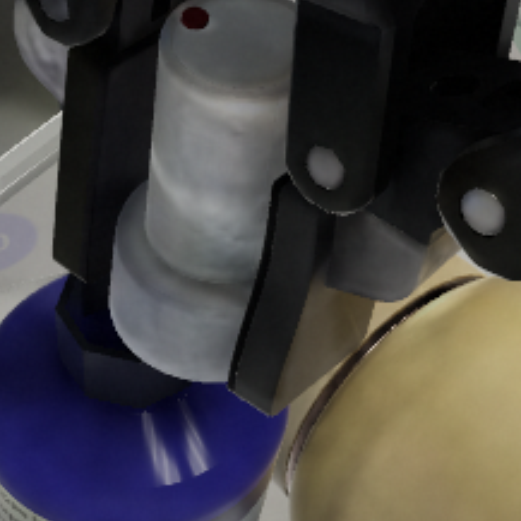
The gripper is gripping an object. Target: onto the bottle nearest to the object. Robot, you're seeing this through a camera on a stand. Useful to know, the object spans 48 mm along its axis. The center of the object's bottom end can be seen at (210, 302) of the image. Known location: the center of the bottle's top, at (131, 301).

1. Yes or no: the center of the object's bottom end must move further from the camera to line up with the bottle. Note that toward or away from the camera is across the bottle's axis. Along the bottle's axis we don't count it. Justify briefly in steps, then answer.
Leading end at (210, 302), bottle at (131, 301)
Gap along the axis ≈ 12.0 mm
Pushed straight on, it lands at (208, 354)
Its miss has a component of 53.2 px nearer to the camera
Scale that way ≈ 5.39 px/mm
Offset = 53.2 / 5.39 = 9.9 mm
Answer: yes

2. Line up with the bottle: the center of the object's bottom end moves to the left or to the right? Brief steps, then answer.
Leading end at (210, 302), bottle at (131, 301)
Gap along the axis ≈ 12.0 mm
Pushed straight on, it lands at (208, 354)
Its miss has a component of 77.3 px to the right
Scale that way ≈ 6.81 px/mm
Offset = 77.3 / 6.81 = 11.4 mm
Answer: left

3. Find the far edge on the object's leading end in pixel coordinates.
(208, 227)

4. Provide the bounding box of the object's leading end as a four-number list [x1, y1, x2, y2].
[109, 228, 311, 383]
